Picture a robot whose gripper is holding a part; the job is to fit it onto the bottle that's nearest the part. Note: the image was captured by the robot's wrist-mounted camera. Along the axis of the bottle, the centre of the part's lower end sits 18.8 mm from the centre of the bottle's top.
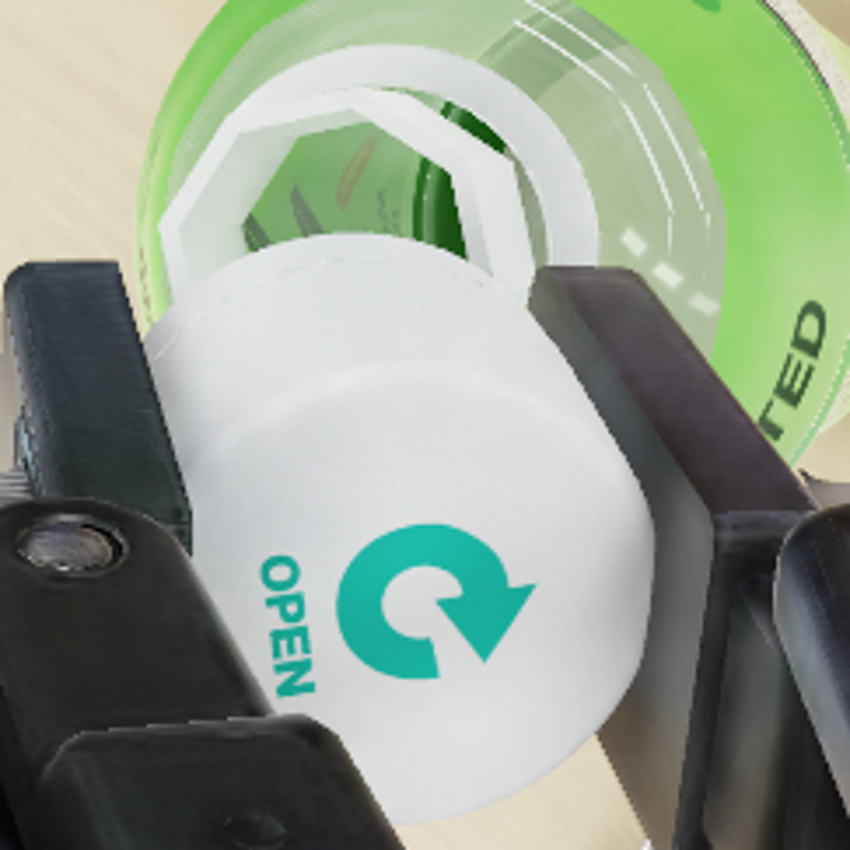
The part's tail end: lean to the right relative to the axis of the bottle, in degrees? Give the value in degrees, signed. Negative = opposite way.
+24

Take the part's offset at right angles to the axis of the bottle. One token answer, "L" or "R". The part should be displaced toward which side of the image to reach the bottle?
L

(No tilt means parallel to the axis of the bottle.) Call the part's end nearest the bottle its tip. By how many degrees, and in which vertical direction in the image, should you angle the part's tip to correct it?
19° down

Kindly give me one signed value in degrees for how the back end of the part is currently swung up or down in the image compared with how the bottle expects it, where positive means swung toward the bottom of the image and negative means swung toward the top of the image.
+19°

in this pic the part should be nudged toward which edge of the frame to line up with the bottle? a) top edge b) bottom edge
a

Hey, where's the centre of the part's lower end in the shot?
(335, 449)

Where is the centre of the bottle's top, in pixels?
(323, 259)

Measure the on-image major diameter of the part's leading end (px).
473

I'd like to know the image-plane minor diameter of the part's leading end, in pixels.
418

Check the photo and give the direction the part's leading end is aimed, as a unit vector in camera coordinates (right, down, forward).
[0.01, -0.32, 0.95]

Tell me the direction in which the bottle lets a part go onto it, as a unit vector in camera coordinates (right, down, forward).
[0.43, 0.01, 0.90]

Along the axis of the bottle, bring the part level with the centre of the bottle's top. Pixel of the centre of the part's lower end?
(401, 425)

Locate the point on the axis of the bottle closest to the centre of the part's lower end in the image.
(250, 265)

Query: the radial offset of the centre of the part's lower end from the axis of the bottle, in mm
13
